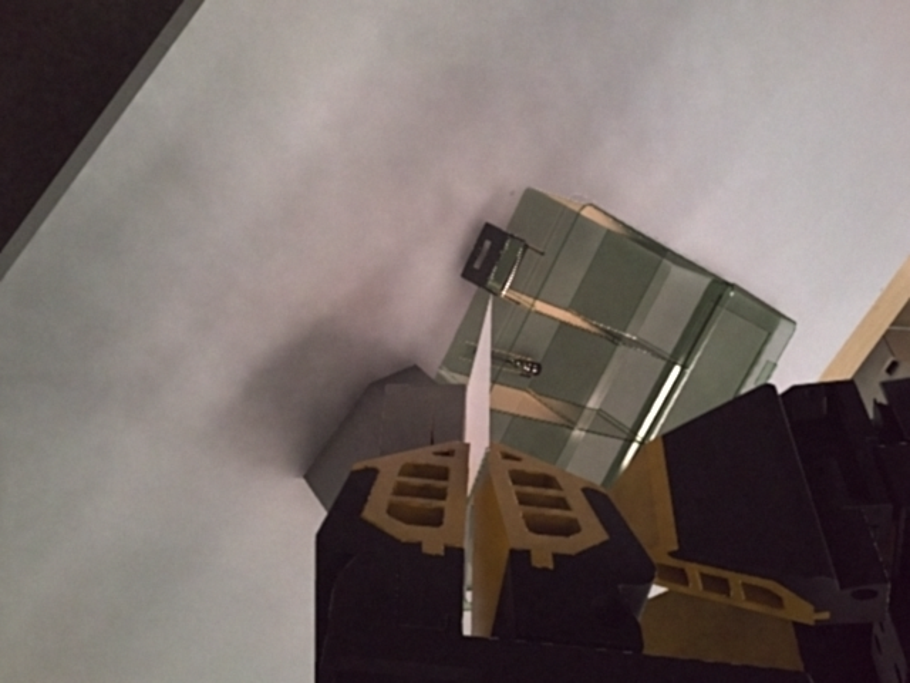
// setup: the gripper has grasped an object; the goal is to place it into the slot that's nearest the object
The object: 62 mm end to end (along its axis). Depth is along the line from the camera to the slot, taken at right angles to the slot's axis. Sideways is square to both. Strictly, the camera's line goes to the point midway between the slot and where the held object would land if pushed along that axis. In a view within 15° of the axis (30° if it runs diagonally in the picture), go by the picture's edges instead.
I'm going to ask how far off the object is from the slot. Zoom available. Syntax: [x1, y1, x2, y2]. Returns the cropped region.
[230, 320, 590, 680]
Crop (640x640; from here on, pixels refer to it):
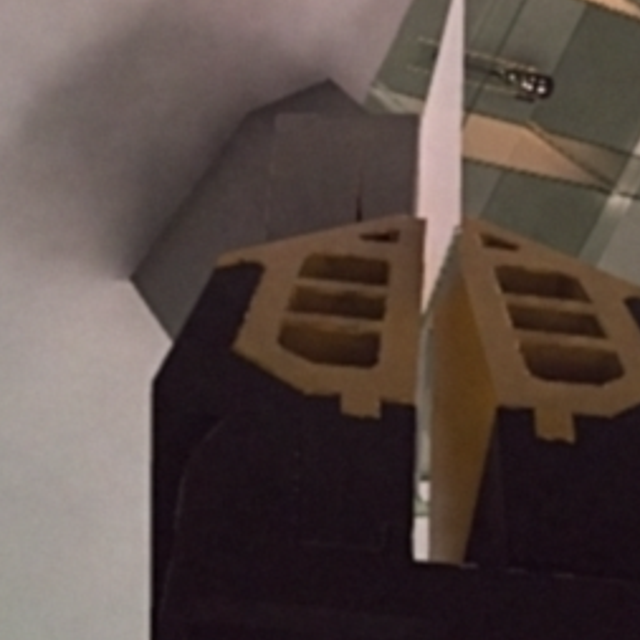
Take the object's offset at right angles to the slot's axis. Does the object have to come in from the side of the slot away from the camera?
No
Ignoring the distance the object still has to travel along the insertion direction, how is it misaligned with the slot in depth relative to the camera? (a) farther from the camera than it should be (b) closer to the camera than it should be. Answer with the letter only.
b
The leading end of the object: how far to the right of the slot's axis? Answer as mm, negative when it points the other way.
11.6
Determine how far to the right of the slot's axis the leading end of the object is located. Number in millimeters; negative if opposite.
11.6
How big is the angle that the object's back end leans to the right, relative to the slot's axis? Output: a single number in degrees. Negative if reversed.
10
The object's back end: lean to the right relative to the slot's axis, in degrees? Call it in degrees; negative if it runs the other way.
10
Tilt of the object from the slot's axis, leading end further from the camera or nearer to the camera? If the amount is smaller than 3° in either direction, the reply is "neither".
further
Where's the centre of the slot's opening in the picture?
(360, 256)
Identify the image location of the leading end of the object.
(419, 233)
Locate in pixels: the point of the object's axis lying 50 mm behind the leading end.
(453, 118)
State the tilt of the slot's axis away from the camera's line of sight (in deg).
22°
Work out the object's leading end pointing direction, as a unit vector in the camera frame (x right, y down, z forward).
[-0.08, 0.45, 0.89]
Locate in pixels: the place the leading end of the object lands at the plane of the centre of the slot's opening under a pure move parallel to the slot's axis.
(437, 290)
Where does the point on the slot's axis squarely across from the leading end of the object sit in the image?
(333, 196)
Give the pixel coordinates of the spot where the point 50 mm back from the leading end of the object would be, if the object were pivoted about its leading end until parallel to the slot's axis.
(377, 101)
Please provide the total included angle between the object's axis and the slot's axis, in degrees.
12°
